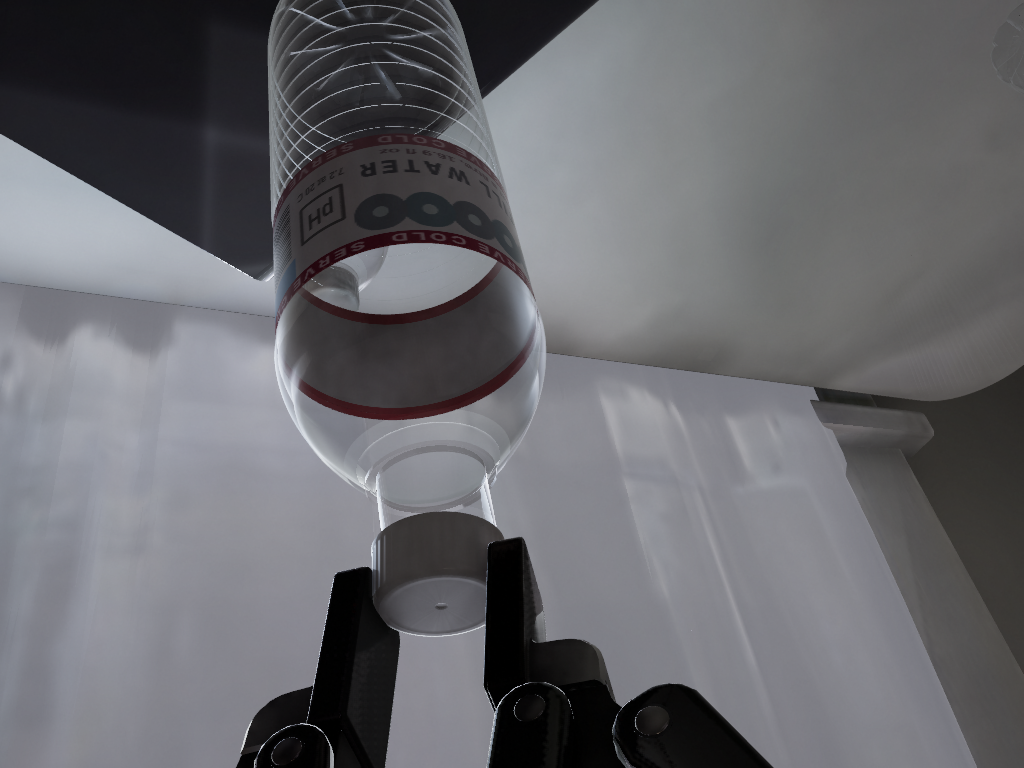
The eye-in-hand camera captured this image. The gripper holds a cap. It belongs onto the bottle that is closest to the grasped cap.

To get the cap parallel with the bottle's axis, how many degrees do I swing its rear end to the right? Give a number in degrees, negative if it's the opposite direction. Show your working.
Leading end at (438, 549)
10 mm back along its center line: (440, 593)
If it were straight, that would be at (445, 594)
The difference has a component of 4.2 px to the left
At about 5.08 px/mm, that's 4.2 / 5.08 = 0.8 mm
Its rear end leans asin(0.8 / 10) = 5° that way, so its leading end points to the right
=> +5

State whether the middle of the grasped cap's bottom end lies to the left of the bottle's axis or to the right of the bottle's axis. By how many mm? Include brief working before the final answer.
Leading end at (438, 549), bottle at (431, 484)
Gap along the axis ≈ 15.6 mm
Pushed straight on, it lands at (429, 486)
Its miss has a component of 2.7 px to the left
Scale that way ≈ 4.66 px/mm
Offset = 2.7 / 4.66 = 0.6 mm
=> left, 0.6 mm

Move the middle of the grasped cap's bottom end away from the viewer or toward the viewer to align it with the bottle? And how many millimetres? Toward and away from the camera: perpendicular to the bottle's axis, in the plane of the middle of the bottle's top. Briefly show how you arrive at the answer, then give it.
Leading end at (438, 549), bottle at (431, 484)
Gap along the axis ≈ 15.6 mm
Pushed straight on, it lands at (429, 486)
Its miss has a component of 1.6 px away from the viewer
Scale that way ≈ 2.51 px/mm
Offset = 1.6 / 2.51 = 0.6 mm
=> toward, 0.6 mm

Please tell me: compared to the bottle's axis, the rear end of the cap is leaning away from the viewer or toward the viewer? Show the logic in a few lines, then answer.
If it were straight, the cap would be seen about 61° from end-on
It's seen about 58° from end-on
Its rear end leans 61 - 58 = 3° toward the viewer, so its leading end points away from the viewer
=> toward
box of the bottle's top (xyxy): [364, 444, 497, 519]
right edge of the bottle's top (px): (497, 473)
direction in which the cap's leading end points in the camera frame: [-0.10, -0.73, 0.67]
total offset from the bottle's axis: 0.9 mm
